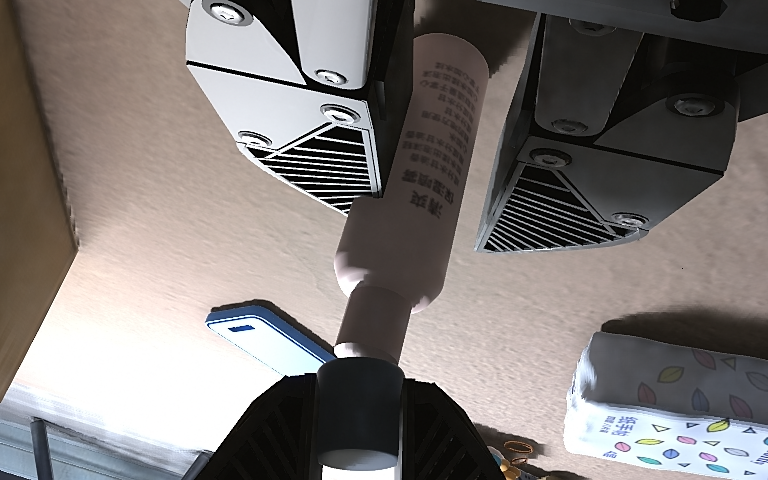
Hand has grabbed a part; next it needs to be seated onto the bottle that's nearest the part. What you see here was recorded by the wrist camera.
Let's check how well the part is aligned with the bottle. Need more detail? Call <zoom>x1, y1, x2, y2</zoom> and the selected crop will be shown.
<zoom>270, 300, 450, 480</zoom>
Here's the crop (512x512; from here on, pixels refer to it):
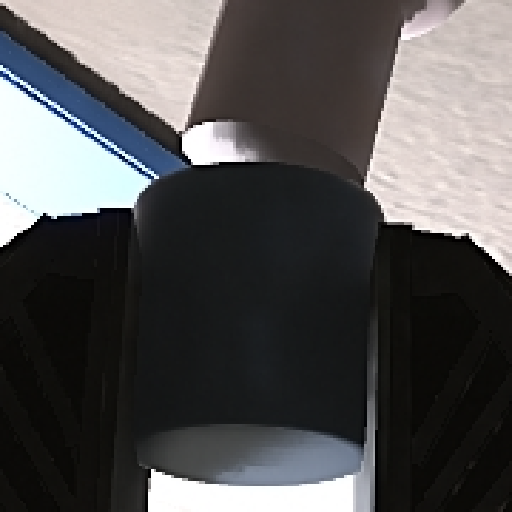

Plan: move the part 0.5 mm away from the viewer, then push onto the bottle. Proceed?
Not yet. Tilt the part's rear end 12 degrees to the left, pivoting on its leading end. Then make that move, and guide it straight on.

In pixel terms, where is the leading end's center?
(259, 204)

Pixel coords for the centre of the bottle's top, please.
(272, 165)

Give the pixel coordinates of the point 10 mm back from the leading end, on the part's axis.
(251, 368)

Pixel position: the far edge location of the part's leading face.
(248, 248)

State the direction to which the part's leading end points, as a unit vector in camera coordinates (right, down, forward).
[0.03, -0.85, 0.53]

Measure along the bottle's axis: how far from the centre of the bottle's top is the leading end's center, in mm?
2.8 mm

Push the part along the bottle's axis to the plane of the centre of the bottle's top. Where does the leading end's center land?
(270, 161)

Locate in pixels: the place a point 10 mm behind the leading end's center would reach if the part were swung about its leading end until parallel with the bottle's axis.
(217, 363)
